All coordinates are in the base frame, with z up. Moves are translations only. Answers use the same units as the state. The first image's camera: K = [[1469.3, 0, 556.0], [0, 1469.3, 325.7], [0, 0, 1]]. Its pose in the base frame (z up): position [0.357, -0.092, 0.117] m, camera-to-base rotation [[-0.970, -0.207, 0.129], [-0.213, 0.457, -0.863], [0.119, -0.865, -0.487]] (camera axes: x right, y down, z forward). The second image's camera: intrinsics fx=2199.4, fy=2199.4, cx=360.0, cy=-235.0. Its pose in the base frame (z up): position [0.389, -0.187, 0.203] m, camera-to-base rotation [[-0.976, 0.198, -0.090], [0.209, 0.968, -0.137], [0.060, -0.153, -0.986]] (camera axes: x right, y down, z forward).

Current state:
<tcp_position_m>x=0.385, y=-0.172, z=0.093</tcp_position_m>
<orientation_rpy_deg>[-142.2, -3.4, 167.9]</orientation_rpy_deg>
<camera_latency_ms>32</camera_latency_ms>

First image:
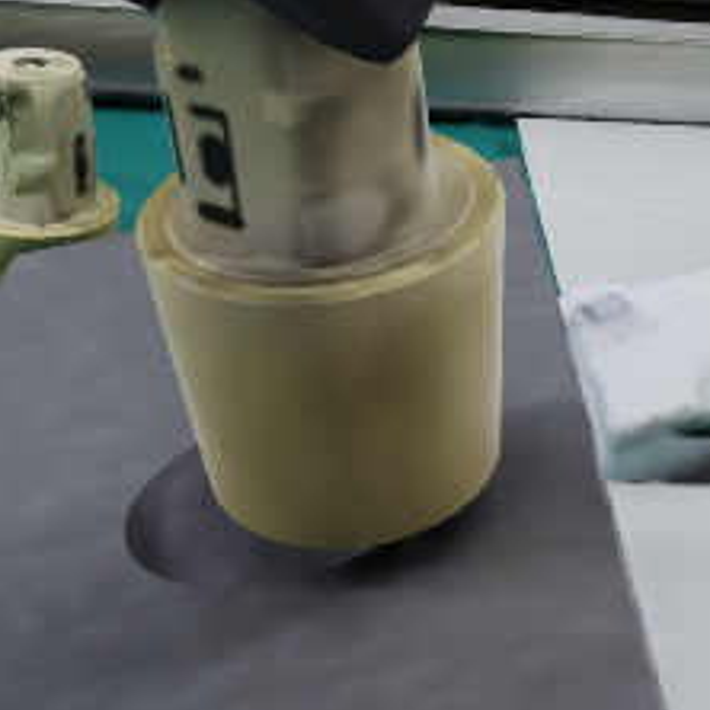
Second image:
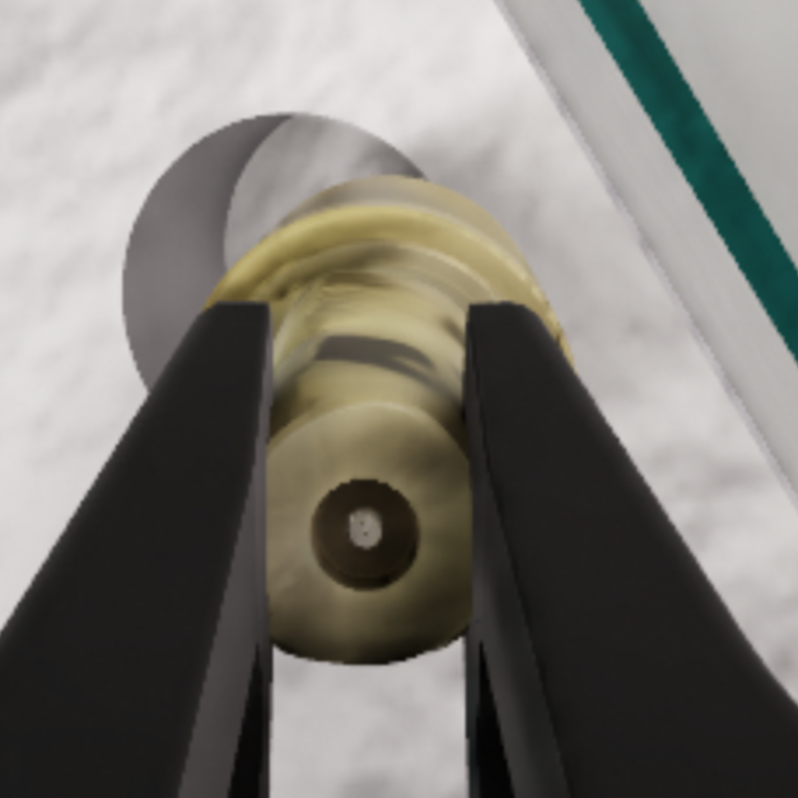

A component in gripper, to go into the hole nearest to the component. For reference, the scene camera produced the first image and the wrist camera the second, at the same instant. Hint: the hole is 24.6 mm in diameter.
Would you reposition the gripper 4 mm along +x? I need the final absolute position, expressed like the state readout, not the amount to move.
x=0.389, y=-0.172, z=0.093
